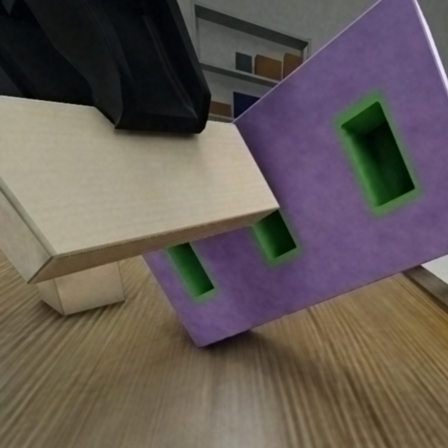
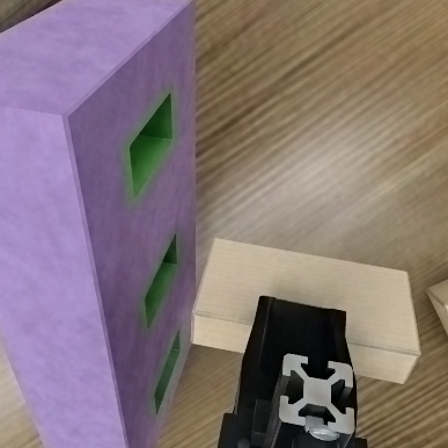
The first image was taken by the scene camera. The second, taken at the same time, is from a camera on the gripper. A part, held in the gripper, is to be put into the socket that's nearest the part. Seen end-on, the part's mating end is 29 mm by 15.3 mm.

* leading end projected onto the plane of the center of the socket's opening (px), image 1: [277, 177]
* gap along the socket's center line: 17 mm
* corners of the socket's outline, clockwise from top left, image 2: [175, 233], [176, 264], [147, 331], [144, 298]
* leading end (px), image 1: [244, 176]
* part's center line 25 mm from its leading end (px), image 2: [284, 303]
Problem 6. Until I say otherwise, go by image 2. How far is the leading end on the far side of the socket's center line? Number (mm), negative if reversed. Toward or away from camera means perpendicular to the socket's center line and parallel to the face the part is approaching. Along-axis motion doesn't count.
-19
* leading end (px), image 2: [202, 288]
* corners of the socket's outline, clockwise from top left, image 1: [235, 195], [262, 177], [296, 247], [269, 260]
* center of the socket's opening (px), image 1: [266, 221]
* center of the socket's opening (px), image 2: [162, 279]
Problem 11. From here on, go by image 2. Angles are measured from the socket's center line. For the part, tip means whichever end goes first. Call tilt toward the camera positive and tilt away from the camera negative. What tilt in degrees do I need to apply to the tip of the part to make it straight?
-3.6°
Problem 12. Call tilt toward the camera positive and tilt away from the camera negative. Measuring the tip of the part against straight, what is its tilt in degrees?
+3.6°
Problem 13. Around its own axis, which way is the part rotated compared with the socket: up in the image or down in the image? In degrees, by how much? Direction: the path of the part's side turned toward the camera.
0.5° down
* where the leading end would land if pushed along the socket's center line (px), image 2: [146, 276]
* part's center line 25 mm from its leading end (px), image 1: [177, 182]
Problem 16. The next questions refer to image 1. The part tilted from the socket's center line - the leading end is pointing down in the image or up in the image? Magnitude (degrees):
3.6° up
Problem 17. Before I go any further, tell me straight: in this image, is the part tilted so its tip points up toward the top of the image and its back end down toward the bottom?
Yes
